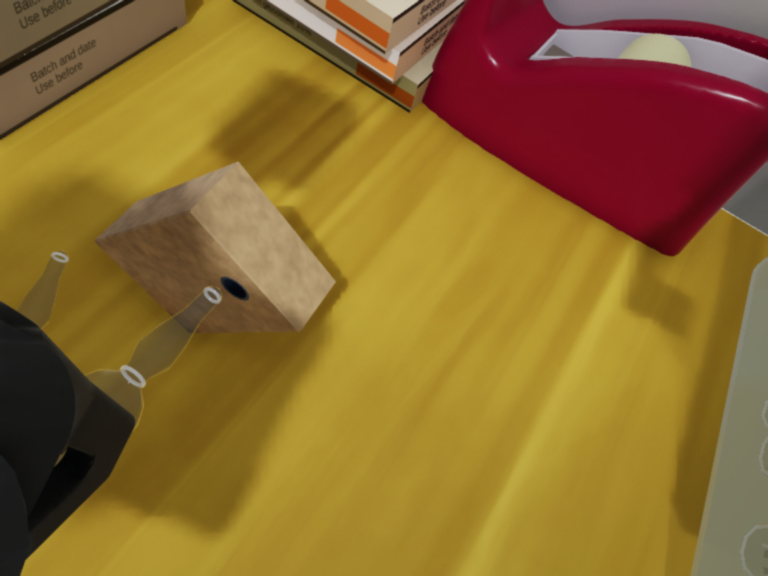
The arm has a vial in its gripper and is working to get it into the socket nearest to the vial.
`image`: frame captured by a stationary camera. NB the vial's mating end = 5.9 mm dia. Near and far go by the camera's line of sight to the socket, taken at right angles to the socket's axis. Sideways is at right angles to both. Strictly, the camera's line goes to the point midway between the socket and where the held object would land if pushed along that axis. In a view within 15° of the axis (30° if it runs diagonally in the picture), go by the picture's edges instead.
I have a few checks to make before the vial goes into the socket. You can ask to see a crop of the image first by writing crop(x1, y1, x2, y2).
crop(140, 240, 280, 380)
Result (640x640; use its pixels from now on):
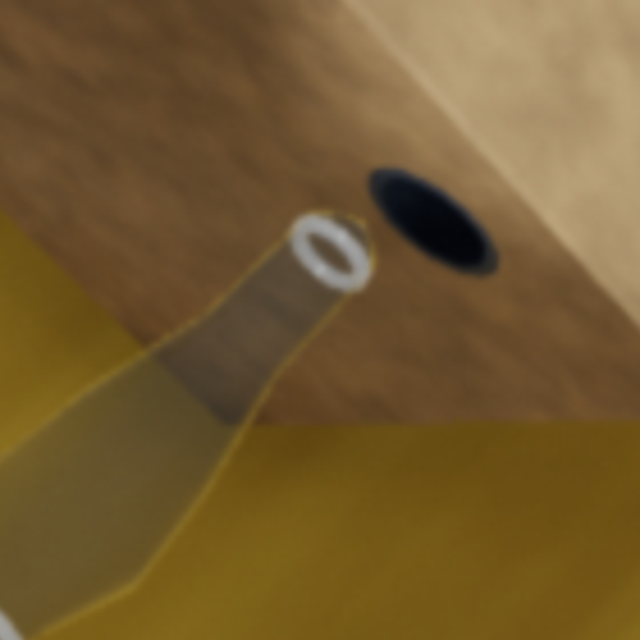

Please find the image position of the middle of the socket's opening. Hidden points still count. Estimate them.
[433, 223]

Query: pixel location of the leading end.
[362, 220]

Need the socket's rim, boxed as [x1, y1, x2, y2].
[380, 177, 486, 266]

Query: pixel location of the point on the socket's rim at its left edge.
[382, 182]

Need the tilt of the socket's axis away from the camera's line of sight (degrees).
67 degrees

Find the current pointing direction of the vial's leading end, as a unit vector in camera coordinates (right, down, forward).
[0.44, -0.63, 0.64]

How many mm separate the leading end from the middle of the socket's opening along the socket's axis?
1.1 mm

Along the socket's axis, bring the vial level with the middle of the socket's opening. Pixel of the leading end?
[374, 206]

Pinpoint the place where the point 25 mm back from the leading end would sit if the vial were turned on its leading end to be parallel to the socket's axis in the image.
[72, 558]

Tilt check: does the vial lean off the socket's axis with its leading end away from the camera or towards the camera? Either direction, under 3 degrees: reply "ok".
Away

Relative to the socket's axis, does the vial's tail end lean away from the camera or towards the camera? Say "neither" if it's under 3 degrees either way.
Towards

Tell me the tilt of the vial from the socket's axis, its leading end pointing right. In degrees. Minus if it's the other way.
3

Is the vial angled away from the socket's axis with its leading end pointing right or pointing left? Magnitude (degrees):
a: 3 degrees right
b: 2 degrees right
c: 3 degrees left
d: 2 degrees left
a

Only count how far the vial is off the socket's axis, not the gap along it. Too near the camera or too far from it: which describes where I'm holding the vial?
Too far from it.

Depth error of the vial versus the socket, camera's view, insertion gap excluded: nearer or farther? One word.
farther
